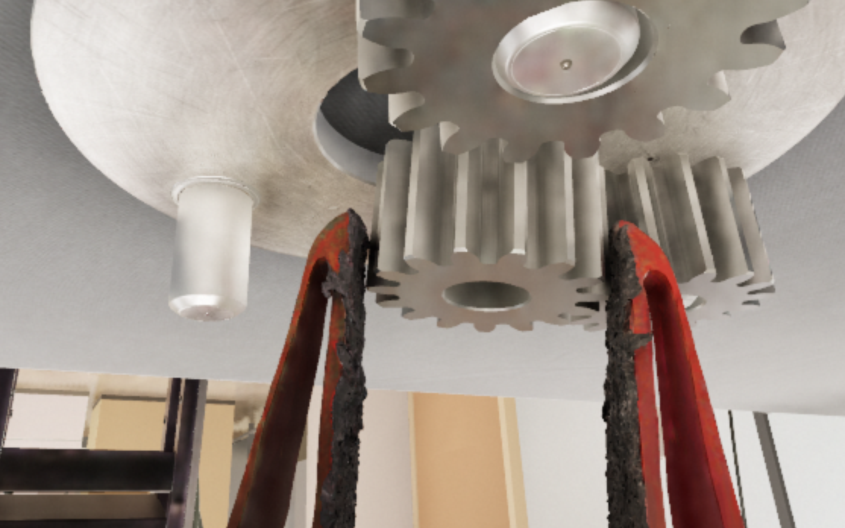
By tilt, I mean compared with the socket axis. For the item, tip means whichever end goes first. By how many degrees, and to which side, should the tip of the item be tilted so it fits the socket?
6° to the left
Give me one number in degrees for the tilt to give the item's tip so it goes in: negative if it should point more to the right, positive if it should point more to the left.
+6°
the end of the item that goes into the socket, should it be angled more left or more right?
left
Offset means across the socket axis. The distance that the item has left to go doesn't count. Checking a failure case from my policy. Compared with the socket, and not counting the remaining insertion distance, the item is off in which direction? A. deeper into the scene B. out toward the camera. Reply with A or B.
A
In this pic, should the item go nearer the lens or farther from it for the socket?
Nearer
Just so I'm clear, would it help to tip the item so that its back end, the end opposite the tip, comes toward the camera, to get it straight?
No
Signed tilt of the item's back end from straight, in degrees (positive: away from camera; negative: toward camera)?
-2°
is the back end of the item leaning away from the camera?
no
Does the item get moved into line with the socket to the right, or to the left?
left
